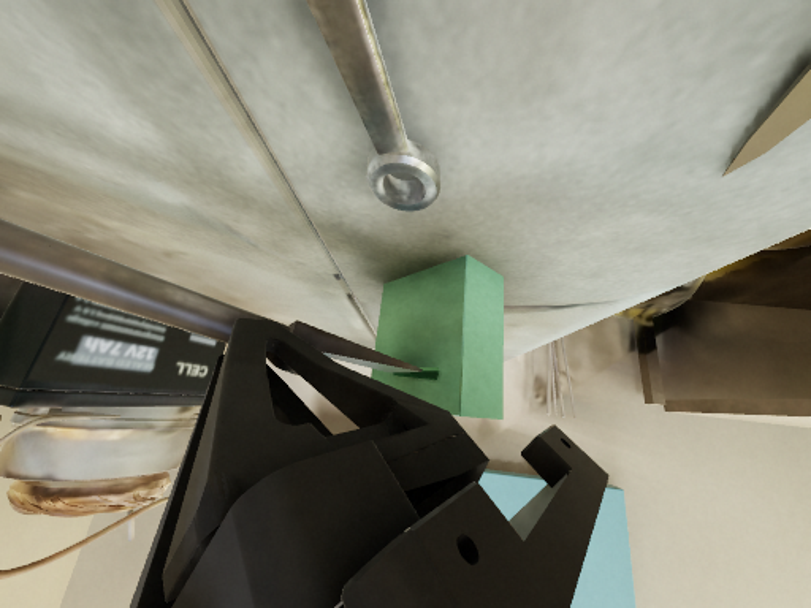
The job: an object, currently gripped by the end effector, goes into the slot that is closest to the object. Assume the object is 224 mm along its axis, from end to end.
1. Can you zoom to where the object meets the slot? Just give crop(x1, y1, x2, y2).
crop(100, 120, 490, 510)
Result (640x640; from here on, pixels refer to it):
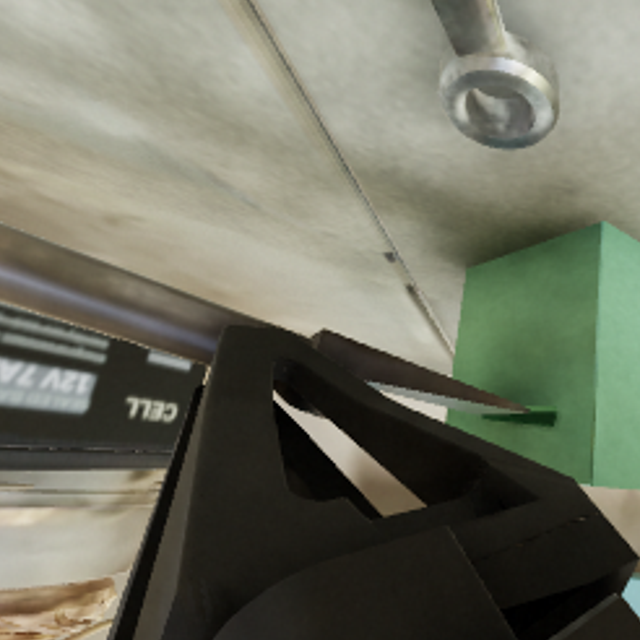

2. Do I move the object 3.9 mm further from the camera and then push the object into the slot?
No. That move goes the wrong way. Tilt the object's tail end 6° toward the bottom of the picture and 9° nearer to the camera, pivoting on its leading end. Shift the object 3.9 mm nearer to the camera. Then guide it straight in.

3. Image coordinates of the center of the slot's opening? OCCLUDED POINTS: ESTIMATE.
(516, 415)

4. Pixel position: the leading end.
(500, 412)

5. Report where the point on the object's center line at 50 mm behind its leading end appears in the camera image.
(343, 361)

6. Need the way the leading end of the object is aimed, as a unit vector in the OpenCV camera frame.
[0.82, 0.37, 0.45]

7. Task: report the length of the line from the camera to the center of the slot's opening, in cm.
15.2 cm

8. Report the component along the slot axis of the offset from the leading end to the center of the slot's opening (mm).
3.2 mm

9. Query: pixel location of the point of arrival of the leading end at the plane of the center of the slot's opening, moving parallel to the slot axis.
(508, 414)
